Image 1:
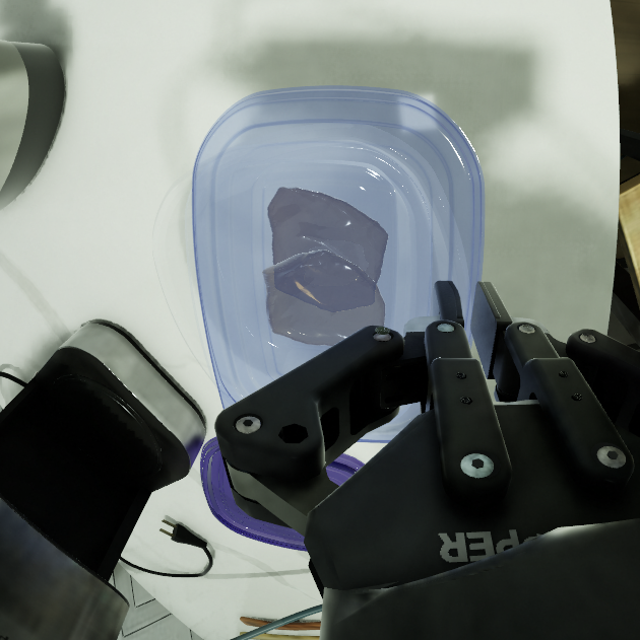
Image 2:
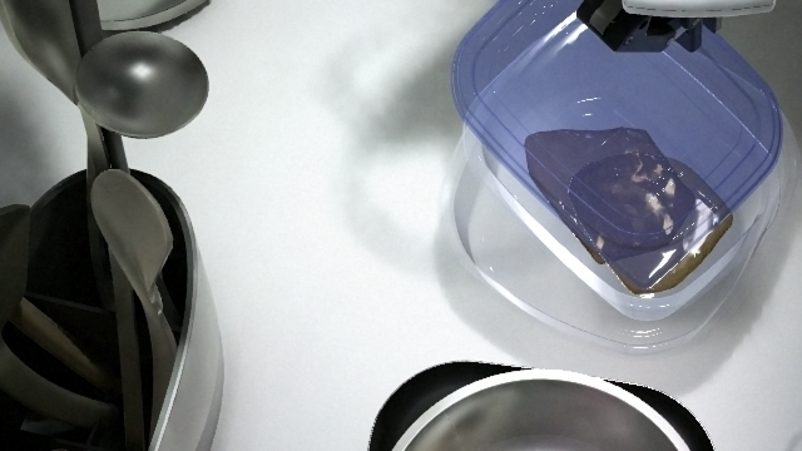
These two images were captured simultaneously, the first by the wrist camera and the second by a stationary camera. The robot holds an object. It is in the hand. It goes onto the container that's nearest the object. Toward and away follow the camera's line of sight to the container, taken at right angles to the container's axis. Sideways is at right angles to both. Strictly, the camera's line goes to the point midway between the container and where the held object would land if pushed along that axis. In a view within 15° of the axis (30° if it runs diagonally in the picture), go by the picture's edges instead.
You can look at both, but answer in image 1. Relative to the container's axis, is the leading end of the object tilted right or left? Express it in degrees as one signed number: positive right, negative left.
4
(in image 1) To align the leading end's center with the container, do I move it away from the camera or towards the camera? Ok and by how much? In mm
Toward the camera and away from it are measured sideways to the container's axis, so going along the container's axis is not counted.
away, 23 mm
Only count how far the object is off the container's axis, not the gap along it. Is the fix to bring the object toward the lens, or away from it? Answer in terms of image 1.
Away from the lens, 23 mm.
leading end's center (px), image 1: [328, 291]
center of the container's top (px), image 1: [303, 312]
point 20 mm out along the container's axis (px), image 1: [294, 334]
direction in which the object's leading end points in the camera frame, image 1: [0.08, -0.33, 0.94]
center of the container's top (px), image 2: [620, 160]
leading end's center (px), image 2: [614, 103]
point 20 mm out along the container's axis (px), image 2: [620, 144]
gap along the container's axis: 16 mm
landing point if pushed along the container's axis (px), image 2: [614, 115]
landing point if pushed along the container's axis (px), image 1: [333, 276]
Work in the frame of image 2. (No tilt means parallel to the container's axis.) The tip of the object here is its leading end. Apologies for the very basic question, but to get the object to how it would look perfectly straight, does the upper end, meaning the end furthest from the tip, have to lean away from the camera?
Yes
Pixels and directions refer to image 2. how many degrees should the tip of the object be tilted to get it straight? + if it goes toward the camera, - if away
+2°
